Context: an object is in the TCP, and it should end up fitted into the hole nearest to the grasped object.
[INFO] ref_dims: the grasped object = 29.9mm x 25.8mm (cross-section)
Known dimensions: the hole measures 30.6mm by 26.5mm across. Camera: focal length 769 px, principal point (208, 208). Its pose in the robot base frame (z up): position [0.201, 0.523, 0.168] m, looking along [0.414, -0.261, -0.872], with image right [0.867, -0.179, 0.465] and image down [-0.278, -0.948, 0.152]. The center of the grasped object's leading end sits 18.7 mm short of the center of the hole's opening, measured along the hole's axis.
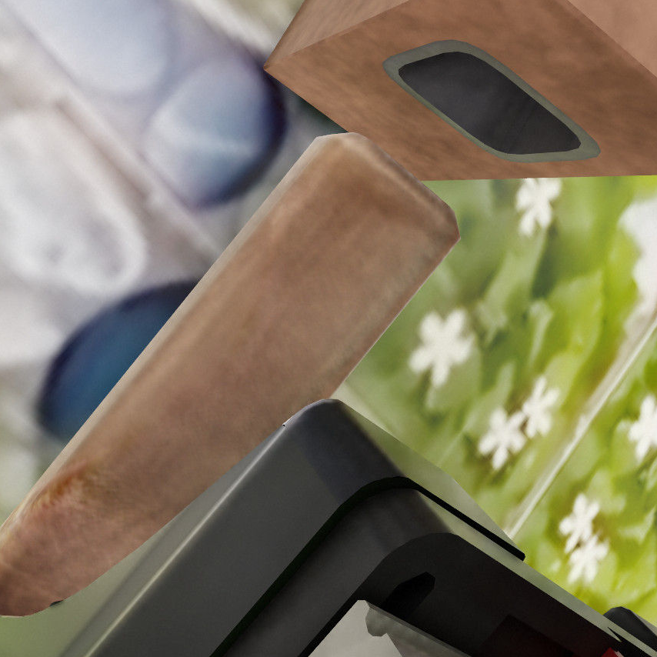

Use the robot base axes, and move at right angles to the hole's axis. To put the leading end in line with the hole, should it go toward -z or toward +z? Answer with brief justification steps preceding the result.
Move to the right ≈ 8.2 mm, along [0.51, -0.56, 0.65]
Move away from the viewer ≈ -2.5 mm, along [0.44, -0.48, -0.76]
z: 8.2 × 0.65 + -2.5 × -0.76 = 7.2 mm
Final answer: +z
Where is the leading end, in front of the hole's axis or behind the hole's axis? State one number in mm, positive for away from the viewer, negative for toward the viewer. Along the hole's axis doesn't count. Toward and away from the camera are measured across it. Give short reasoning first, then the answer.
Leading end at (394, 173), hole at (484, 107)
Gap along the axis ≈ 18.7 mm
Pushed straight in, it lands at (442, 91)
Its miss has a component of 5.5 px away from the viewer
Scale that way ≈ 2.2 px/mm
Offset = 5.5 / 2.2 = 2.5 mm
Final answer: 2.5
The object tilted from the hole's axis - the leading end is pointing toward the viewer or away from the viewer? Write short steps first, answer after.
If it were straight, the object would be seen about 73° from end-on
It's seen about 79° from end-on
Its tail end leans 79 - 73 = 6° away from the viewer, so its leading end points toward the viewer
Final answer: Toward
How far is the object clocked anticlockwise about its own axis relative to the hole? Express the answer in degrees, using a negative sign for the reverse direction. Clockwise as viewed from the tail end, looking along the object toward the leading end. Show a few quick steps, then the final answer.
Across its leading end, its midline runs from (339, 128) to (447, 218)
Matched to the hole, that would run from (342, 128) to (442, 217)
So it's rolled about 9° anticlockwise
Final answer: 9
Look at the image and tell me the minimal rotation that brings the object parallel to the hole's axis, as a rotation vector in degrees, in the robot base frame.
[-7, 7, 3]
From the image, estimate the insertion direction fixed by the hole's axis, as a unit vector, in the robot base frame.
[0.74, 0.67, 0.00]
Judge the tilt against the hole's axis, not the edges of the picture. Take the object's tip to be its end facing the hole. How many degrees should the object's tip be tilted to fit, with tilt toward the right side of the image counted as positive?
-9°
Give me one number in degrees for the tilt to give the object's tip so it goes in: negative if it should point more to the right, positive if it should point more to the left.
+9°
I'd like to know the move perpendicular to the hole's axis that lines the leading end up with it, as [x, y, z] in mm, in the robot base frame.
[3.1, -3.4, 7.2]
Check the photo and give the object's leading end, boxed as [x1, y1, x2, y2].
[325, 124, 472, 223]
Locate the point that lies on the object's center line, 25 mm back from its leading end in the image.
(310, 277)
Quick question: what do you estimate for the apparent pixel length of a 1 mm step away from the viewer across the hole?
2.3
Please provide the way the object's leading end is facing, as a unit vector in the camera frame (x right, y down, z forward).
[0.63, -0.78, 0.00]
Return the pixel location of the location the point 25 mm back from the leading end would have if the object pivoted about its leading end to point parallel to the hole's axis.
(327, 288)
